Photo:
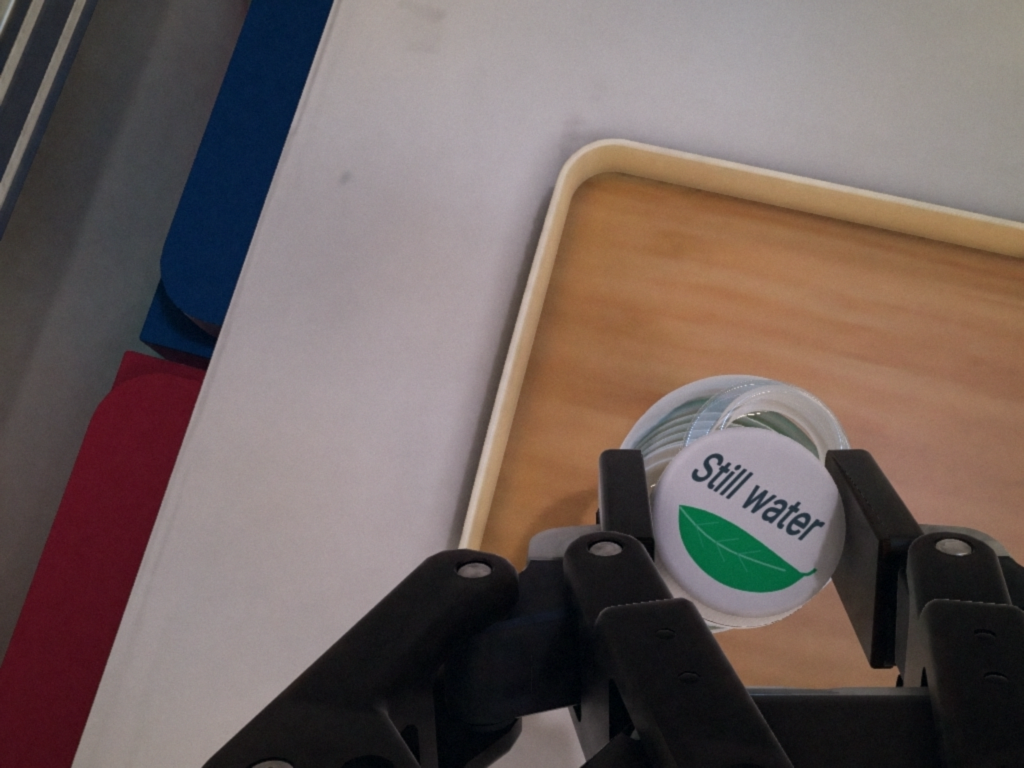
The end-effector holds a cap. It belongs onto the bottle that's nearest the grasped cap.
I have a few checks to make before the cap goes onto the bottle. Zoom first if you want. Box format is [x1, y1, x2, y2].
[430, 178, 1020, 768]
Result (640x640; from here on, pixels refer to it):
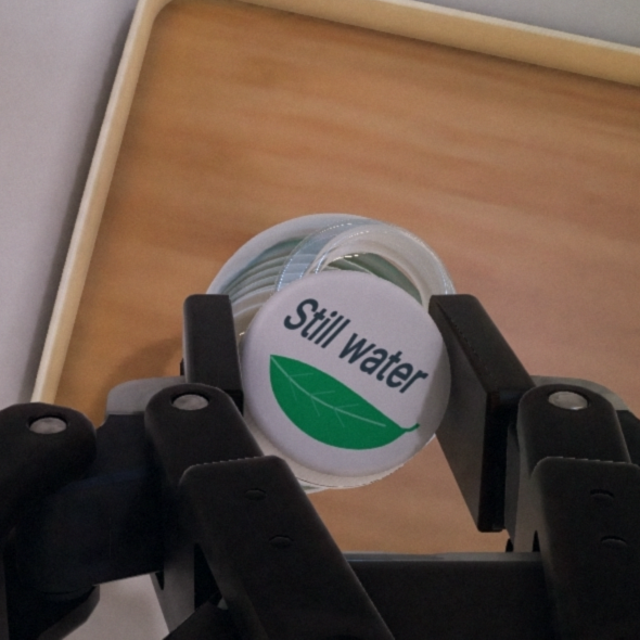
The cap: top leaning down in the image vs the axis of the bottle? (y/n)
No
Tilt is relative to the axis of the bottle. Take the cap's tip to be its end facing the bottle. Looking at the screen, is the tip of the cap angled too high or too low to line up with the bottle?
Too low
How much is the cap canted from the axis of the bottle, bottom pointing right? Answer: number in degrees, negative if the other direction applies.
0
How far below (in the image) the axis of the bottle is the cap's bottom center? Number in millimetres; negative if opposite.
18.4
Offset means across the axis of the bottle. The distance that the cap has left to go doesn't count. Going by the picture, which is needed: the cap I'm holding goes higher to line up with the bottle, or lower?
higher
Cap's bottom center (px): [332, 386]
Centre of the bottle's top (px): [378, 292]
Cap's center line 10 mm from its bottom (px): [340, 375]
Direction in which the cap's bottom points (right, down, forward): [0.05, 0.28, 0.96]
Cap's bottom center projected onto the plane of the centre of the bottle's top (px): [319, 396]
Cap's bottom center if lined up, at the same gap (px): [396, 274]
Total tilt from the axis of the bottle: 3°
